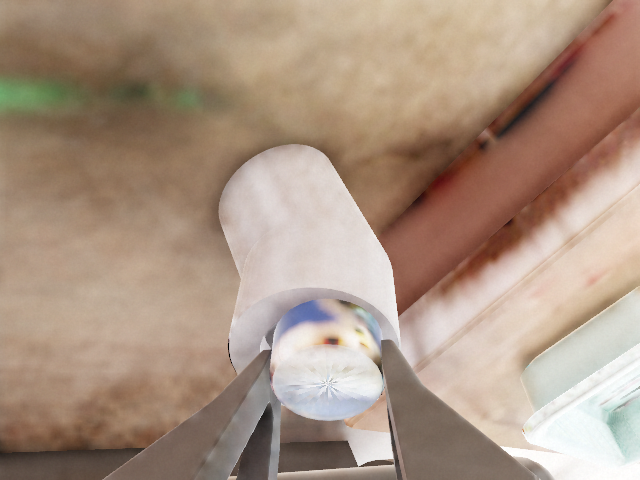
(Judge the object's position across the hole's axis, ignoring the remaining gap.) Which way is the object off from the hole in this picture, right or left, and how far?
Right, 3.7 mm
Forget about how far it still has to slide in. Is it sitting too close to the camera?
Yes
